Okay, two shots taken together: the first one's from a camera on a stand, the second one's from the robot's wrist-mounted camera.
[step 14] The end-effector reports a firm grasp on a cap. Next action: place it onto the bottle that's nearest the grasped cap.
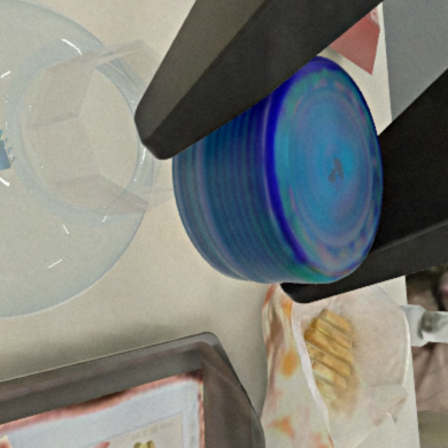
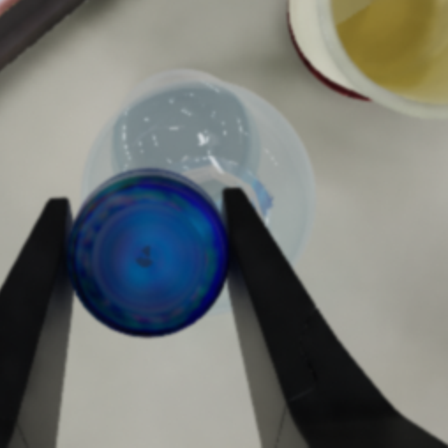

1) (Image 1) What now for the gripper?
Tilt the cap's tail end 3° to the far side, pivoting on its leading end. Shift the cap 11.0 mm toward the top of the picture and 7.9 mm to the near side. Then push it straight on.

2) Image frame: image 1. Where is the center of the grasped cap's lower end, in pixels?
(246, 175)

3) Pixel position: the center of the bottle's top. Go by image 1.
(144, 124)

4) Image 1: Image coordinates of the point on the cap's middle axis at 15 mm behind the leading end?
(330, 166)

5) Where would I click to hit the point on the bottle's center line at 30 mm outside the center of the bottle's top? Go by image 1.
(310, 80)

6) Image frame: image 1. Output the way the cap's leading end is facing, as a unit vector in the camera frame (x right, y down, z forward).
[-0.72, 0.08, 0.69]

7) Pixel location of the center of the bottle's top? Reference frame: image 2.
(208, 231)

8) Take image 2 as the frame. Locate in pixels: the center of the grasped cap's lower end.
(148, 243)

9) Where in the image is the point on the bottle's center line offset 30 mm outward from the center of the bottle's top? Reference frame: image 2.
(219, 270)

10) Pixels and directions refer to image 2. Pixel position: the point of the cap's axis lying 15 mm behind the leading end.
(148, 258)

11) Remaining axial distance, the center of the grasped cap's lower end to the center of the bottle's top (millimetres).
11.8 mm

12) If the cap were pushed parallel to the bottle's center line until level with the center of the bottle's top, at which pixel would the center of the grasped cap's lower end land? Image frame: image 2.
(149, 229)

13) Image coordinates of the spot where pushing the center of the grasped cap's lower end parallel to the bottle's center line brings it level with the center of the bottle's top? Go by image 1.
(191, 183)
